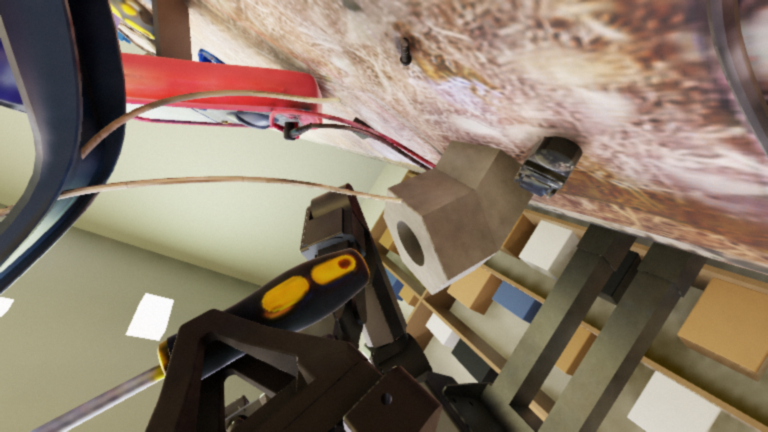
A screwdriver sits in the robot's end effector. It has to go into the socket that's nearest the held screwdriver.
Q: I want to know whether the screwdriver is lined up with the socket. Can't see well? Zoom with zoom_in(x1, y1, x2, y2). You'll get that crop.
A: zoom_in(140, 52, 520, 432)
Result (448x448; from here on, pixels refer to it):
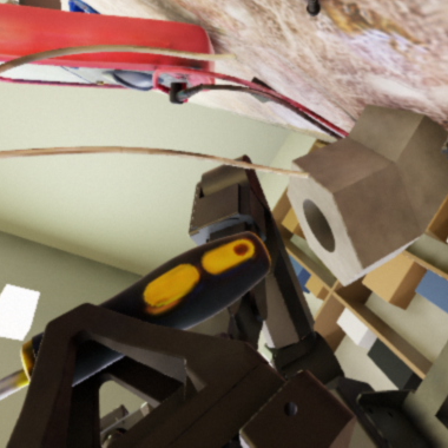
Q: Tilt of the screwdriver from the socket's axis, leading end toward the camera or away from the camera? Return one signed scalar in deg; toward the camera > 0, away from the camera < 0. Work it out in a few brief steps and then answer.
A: If it were straight, the screwdriver would be seen about 82° from end-on
It's seen about 65° from end-on
Its back end leans 82 - 65 = 17° toward the camera, so its leading end points away from the camera
So: -17
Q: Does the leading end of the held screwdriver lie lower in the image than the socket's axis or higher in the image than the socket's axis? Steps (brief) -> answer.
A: Leading end at (260, 250), socket at (318, 225)
Gap along the axis ≈ 35.0 mm
Pushed straight in, it lands at (317, 221)
Its miss has a component of 4.2 px up in the image
Scale that way ≈ 1.83 px/mm
Offset = 4.2 / 1.83 = 2.3 mm
So: Higher
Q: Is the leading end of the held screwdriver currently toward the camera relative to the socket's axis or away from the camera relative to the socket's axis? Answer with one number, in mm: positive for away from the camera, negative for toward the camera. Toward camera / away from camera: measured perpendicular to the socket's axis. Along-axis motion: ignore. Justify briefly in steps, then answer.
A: Leading end at (260, 250), socket at (318, 225)
Gap along the axis ≈ 35.0 mm
Pushed straight in, it lands at (317, 221)
Its miss has a component of 1.6 px toward the camera
Scale that way ≈ 0.57 px/mm
Offset = 1.6 / 0.57 = 2.8 mm
So: -2.8
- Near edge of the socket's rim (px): (327, 221)
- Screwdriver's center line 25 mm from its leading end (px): (218, 273)
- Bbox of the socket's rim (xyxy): [303, 198, 335, 252]
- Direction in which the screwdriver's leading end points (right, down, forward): [0.77, -0.34, 0.54]
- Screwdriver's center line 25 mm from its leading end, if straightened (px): (216, 273)
